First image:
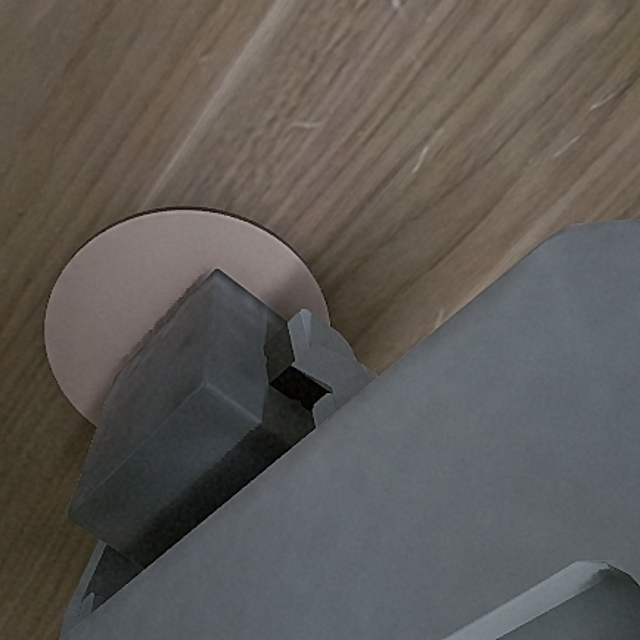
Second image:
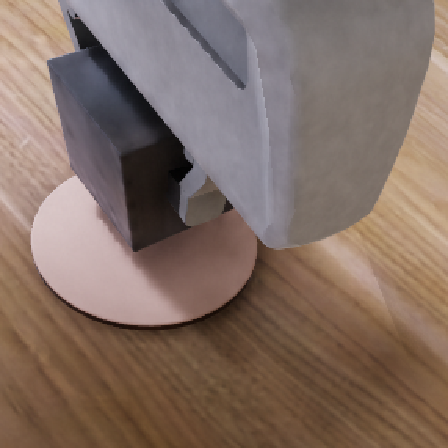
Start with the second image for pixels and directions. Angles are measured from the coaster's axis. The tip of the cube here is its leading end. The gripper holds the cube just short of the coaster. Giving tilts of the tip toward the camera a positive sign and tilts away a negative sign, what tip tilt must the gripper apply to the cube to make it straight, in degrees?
+4°

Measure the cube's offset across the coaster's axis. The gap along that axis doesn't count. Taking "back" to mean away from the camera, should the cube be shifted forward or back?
forward

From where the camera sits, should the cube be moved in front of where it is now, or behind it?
in front

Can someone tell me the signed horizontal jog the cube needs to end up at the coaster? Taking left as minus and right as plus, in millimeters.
-5.2 mm

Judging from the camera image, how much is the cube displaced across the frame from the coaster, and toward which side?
5.2 mm toward the right
